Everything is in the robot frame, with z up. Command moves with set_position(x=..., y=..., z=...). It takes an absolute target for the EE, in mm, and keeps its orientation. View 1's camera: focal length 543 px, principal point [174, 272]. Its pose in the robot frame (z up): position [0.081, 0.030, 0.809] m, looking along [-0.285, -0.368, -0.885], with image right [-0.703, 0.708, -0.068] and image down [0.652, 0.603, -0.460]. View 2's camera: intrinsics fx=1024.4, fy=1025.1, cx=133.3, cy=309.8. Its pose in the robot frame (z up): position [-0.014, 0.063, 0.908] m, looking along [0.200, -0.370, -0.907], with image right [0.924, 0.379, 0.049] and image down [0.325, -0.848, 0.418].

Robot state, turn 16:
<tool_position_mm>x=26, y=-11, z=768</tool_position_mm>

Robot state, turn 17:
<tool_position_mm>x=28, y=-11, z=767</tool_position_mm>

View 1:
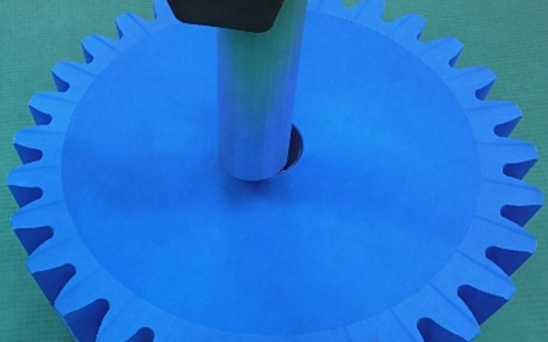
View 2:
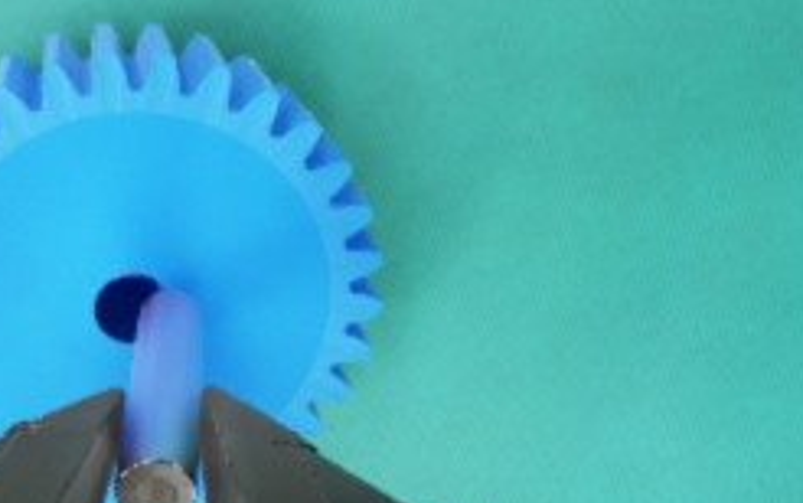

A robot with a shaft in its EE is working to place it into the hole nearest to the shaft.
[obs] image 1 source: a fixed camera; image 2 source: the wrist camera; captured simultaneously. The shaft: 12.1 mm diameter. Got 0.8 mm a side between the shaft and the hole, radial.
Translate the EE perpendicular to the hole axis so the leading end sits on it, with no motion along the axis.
set_position(x=21, y=-14, z=767)
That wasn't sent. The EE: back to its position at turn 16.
set_position(x=26, y=-11, z=768)
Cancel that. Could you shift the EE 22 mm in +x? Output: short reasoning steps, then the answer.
Now at x=28, y=-11, z=767
Move by x=22, y=0, z=0
x: 28 + 22 = 50
y: -11 + 0 = -11
z: 767 + 0 = 767
Answer: set_position(x=50, y=-11, z=767)
